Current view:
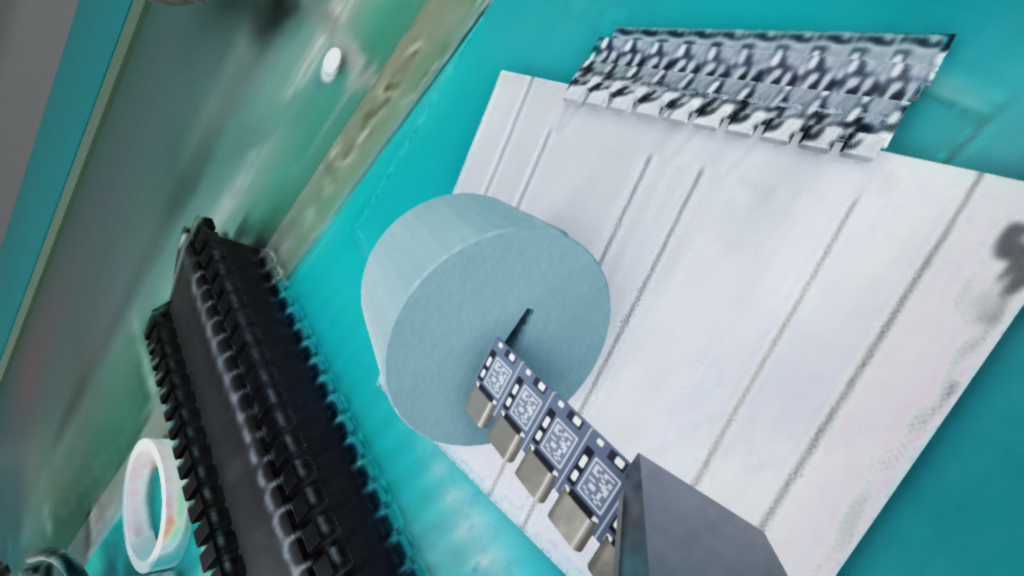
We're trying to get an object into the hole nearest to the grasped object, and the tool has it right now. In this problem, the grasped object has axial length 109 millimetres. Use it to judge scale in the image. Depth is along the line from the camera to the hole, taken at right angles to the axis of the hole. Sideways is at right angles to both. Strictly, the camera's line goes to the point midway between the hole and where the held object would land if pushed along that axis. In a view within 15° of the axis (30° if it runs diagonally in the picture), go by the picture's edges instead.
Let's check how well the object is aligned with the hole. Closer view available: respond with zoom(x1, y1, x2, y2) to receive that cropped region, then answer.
zoom(360, 220, 700, 560)
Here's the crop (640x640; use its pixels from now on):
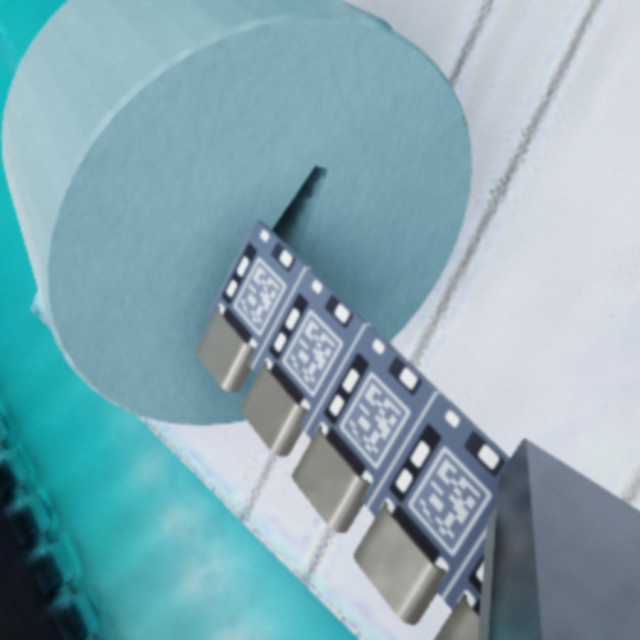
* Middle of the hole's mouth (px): [284, 241]
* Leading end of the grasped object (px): [226, 282]
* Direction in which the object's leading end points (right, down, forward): [-0.59, -0.44, 0.68]
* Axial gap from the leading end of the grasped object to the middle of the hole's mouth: 3 mm
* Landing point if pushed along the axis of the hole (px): [218, 269]
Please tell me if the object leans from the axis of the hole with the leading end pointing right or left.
Left
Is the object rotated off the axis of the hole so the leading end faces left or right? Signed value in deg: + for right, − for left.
-6.7
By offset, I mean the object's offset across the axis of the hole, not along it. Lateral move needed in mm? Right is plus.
10 mm
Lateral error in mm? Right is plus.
-10 mm
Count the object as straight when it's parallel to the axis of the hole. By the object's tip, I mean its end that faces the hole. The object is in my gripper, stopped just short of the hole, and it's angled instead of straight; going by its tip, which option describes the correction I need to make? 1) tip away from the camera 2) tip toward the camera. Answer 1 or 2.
1
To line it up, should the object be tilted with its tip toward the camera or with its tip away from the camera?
Tilt it 10.2° with its tip away from the camera.
